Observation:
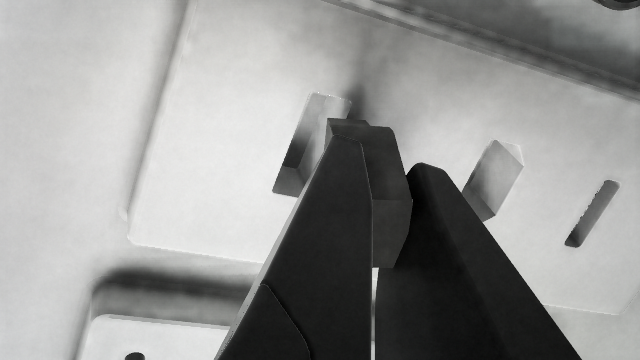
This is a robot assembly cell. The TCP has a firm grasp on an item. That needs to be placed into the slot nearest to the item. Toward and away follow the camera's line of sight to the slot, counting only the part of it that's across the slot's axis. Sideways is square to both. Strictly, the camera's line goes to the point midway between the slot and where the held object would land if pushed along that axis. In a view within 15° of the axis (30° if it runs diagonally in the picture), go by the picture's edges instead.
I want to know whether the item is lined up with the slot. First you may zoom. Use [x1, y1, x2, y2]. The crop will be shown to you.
[170, 0, 520, 350]
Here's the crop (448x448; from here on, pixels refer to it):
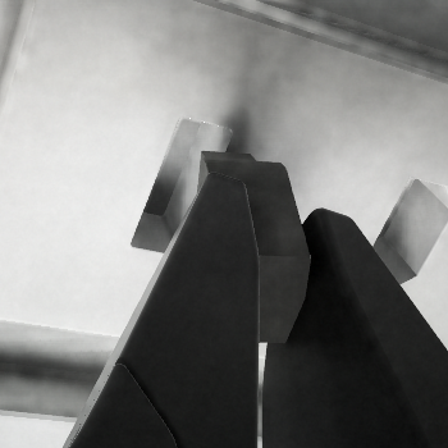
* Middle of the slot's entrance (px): (180, 190)
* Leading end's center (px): (218, 220)
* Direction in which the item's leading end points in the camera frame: [-0.14, -0.33, 0.93]
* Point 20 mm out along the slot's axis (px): (223, 275)
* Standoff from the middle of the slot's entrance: 3.0 mm
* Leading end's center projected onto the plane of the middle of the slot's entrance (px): (212, 209)
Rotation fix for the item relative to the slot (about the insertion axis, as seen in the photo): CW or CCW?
CW
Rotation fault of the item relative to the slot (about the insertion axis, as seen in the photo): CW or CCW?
CCW
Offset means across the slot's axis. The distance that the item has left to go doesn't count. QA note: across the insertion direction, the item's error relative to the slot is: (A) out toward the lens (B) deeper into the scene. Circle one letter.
B
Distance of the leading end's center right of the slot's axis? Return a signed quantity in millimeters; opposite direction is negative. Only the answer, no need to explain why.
2.5
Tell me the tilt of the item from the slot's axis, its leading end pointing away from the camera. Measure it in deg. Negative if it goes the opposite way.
14
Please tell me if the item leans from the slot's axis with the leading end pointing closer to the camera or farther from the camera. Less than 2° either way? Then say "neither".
Farther
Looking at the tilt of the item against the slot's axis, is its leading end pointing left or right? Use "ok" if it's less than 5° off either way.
ok
